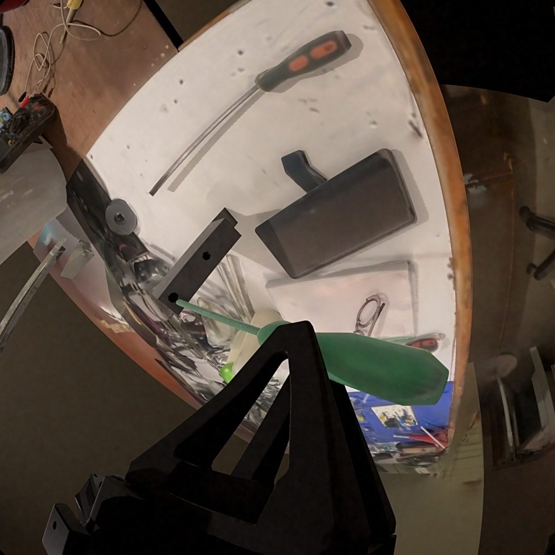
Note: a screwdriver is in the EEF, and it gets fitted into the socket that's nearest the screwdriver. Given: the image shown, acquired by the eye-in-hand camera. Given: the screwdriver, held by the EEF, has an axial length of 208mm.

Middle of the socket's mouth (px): (173, 297)
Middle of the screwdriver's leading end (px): (178, 301)
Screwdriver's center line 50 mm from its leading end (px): (202, 311)
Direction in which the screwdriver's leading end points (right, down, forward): [-0.65, -0.06, 0.75]
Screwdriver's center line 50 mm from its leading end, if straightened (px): (195, 312)
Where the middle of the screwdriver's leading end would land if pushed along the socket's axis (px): (175, 299)
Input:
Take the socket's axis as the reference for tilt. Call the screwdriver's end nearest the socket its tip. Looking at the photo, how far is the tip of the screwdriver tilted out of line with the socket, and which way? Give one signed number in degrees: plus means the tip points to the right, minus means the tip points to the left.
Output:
-6.4°
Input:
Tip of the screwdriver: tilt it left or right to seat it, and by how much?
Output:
Right by 6.4°
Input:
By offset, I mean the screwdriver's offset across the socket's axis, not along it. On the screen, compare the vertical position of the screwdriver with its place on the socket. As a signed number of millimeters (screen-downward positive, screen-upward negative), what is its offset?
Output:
+2.0 mm
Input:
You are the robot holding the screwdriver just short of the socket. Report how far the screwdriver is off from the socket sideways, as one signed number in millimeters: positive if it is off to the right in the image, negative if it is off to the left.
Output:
+1.5 mm
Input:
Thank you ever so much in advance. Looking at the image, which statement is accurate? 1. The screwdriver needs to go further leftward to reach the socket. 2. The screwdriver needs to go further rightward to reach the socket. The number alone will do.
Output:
1
